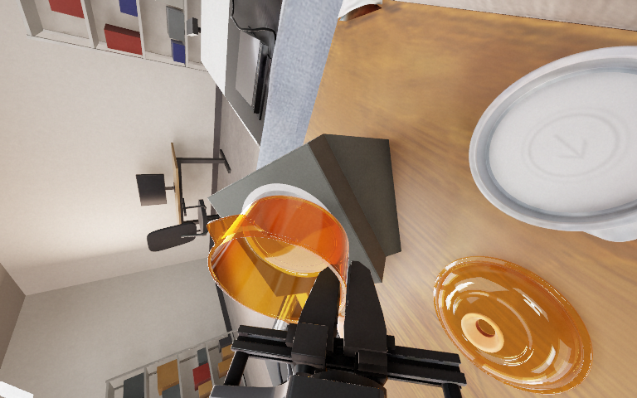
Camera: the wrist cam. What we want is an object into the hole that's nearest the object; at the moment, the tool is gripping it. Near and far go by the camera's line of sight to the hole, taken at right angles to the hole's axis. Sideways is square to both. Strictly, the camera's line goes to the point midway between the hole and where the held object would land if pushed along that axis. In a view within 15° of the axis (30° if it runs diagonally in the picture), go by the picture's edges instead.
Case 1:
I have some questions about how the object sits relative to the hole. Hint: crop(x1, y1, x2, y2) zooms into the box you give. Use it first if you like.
crop(180, 100, 400, 320)
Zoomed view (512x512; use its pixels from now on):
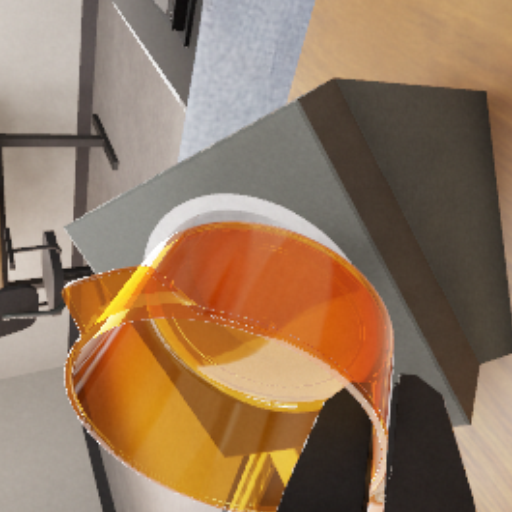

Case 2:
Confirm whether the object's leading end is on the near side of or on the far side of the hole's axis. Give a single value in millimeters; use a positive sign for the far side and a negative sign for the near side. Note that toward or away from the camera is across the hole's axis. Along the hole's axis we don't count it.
-21.8

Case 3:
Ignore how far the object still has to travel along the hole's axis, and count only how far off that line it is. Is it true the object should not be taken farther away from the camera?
No

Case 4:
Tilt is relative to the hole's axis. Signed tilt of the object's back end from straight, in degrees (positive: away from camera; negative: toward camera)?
+3°

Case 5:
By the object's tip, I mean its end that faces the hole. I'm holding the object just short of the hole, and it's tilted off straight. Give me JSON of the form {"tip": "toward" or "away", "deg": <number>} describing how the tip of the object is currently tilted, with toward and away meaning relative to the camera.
{"tip": "toward", "deg": 3}

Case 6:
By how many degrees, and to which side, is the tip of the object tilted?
12° to the left
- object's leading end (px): (264, 322)
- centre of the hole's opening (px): (252, 313)
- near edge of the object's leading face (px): (329, 243)
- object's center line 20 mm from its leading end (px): (244, 373)
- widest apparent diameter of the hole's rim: 227 px
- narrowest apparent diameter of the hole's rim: 164 px
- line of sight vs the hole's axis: 45°
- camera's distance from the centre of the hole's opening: 19.9 cm
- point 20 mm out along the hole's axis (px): (225, 346)
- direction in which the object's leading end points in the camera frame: [0.19, -0.58, 0.79]
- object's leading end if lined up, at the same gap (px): (223, 349)
